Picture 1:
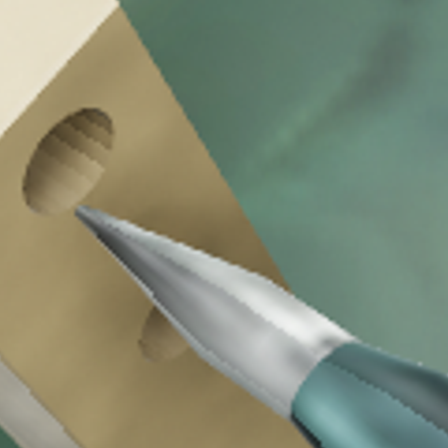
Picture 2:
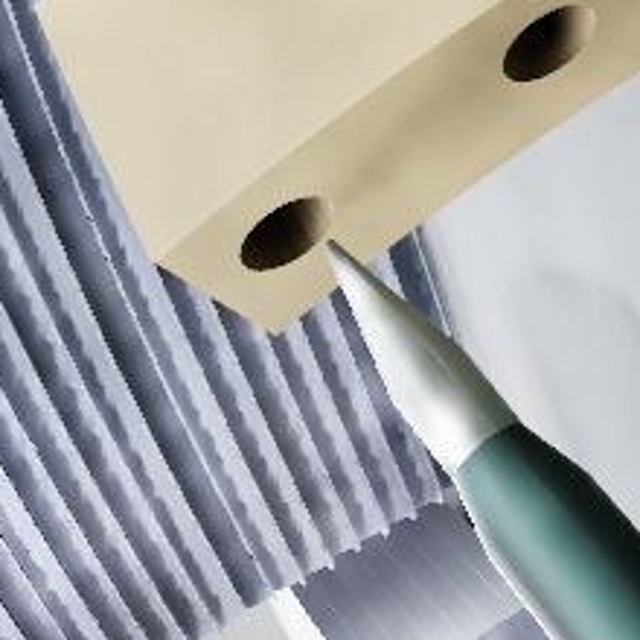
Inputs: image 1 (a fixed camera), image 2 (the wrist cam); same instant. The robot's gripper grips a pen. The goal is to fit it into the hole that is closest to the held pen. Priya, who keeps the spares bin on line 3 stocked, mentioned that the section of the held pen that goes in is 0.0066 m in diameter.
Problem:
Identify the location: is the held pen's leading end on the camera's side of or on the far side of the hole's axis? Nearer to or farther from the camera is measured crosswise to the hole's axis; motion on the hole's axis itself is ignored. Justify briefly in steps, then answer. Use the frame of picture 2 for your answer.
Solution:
Picture 2: leading end at [328, 243], hole at [287, 234]
Picture 1: leading end at [79, 209], hole at [68, 162]
Let g be the gap along the axis, d the offset away from picture 2's camera, and s the offset to the right in picture 2
s ≈ 2.5 mm
In picture 2 it looks 2.4 mm out along the axis: 0.86 g + 0.51 d - 0.01 s = 2.4
In picture 1 it looks 2.4 mm across the axis (down is positive): 0.92 d + 0.39 s = 2.4
Solving: g = 1.9 mm, d = 1.5 mm
=> Far side
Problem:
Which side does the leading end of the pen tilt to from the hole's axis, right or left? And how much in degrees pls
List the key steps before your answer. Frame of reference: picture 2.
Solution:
Leading end at [328, 243]
30 mm back along its center line: [552, 530]
If it were straight, that would be at [523, 552]
The difference has a component of 35.6 px right
At about 13.66 px/mm, that's 35.6 / 13.66 = 2.6 mm
Its back end leans asin(2.6 / 30) = 5° that way, so its leading end points left
=> Left, 5°
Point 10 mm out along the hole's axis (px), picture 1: [169, 227]
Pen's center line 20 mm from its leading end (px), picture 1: [296, 362]
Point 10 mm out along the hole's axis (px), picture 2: [344, 331]
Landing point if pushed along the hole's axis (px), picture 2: [318, 225]
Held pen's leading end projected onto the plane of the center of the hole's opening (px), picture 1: [61, 197]
